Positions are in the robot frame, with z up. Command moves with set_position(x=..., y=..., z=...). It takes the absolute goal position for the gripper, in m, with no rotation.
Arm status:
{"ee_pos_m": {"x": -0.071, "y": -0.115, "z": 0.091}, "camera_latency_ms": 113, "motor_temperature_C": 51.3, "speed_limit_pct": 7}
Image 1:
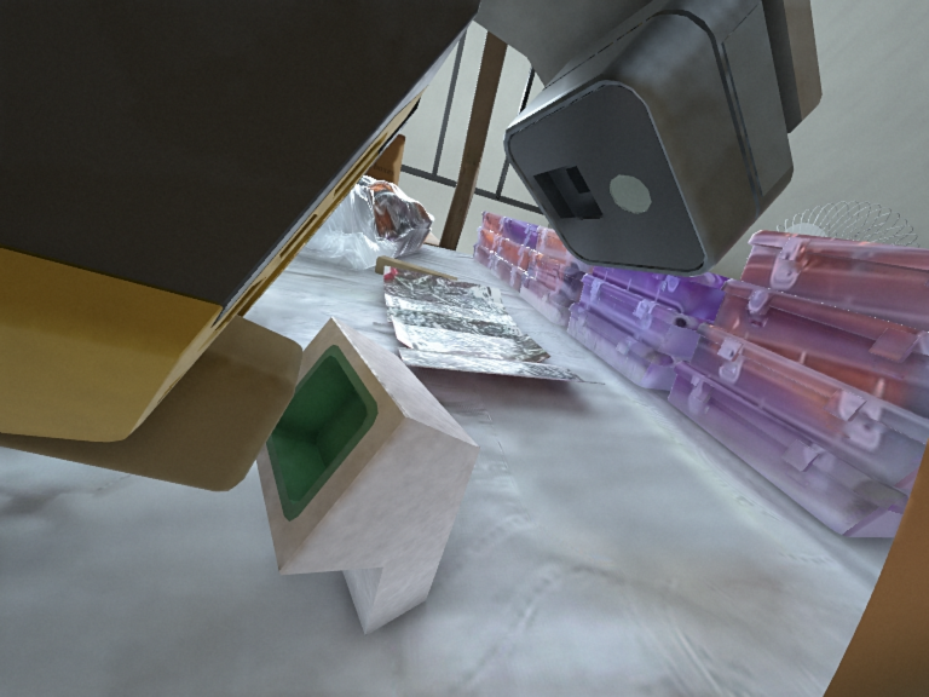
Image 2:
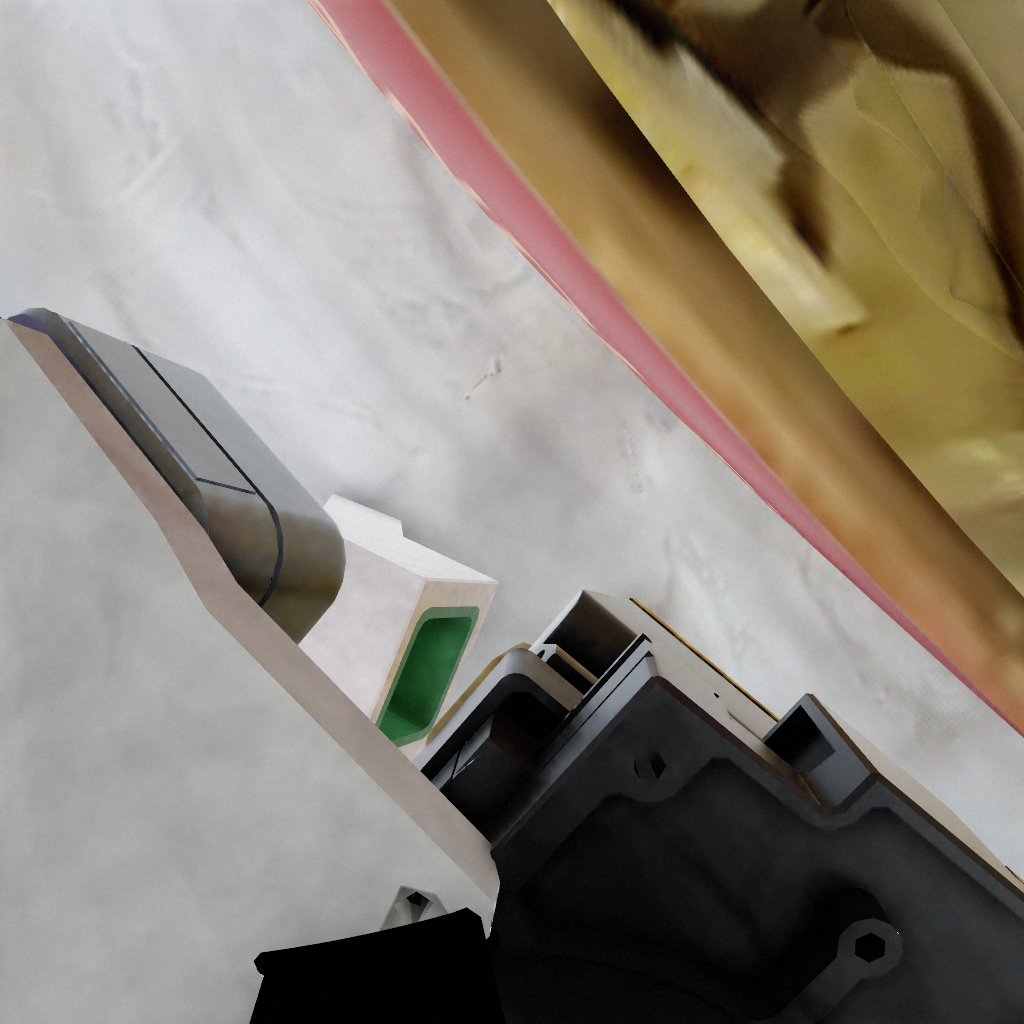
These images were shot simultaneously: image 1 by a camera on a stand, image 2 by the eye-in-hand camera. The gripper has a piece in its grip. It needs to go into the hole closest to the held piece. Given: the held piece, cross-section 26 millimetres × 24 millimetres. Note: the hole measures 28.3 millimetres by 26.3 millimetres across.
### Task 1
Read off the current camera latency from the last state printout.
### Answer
113 ms
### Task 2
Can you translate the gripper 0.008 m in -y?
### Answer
set_position(x=-0.071, y=-0.123, z=0.091)
